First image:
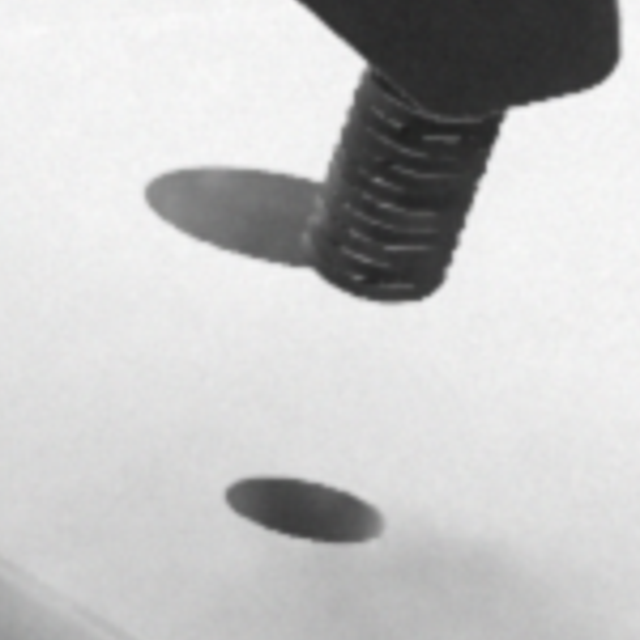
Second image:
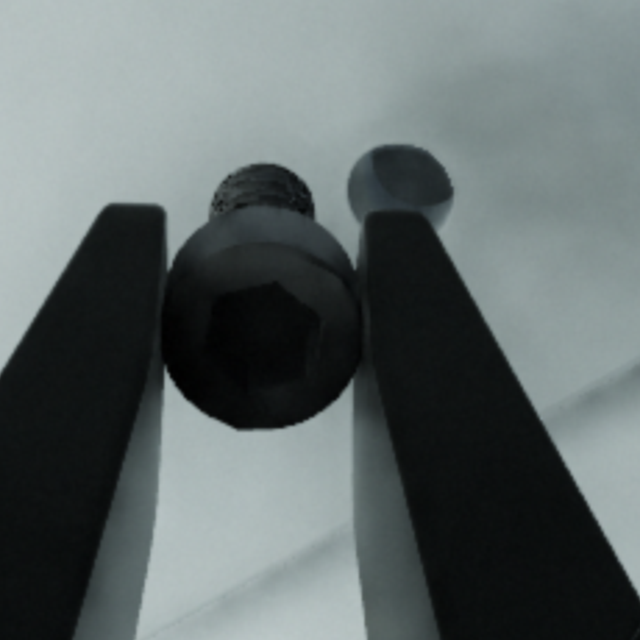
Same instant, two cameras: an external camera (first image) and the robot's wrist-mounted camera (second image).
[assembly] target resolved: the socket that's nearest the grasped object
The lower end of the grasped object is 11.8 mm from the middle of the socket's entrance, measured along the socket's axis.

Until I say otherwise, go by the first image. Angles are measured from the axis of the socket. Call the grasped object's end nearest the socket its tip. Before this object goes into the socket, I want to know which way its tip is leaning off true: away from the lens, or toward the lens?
Away from the lens

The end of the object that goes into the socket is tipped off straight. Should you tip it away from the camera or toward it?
toward

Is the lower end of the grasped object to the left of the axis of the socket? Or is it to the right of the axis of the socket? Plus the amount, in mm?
0.7 mm right

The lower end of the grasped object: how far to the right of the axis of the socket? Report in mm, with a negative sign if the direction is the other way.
0.7

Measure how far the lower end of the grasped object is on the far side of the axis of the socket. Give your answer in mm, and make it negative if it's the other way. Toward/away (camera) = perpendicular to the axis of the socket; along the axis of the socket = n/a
9.0

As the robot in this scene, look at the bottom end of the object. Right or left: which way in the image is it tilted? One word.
left
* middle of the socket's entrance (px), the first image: (306, 508)
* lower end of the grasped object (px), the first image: (372, 262)
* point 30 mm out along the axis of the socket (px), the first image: (416, 1)
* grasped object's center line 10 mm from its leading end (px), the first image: (424, 120)
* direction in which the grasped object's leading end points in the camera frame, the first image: [-0.31, 0.79, 0.53]
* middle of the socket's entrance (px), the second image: (400, 194)
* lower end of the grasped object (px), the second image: (262, 211)
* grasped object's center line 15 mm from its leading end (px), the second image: (262, 272)
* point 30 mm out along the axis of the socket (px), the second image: (315, 341)
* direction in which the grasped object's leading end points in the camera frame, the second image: [-0.03, -0.24, 0.97]
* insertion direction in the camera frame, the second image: [0.24, -0.30, 0.92]
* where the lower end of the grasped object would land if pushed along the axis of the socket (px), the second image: (299, 164)
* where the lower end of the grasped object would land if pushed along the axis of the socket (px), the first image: (330, 456)

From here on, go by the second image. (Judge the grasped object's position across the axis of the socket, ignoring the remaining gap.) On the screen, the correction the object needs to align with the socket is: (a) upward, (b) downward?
(b) downward

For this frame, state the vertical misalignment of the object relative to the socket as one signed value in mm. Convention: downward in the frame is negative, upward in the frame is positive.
+2.0 mm
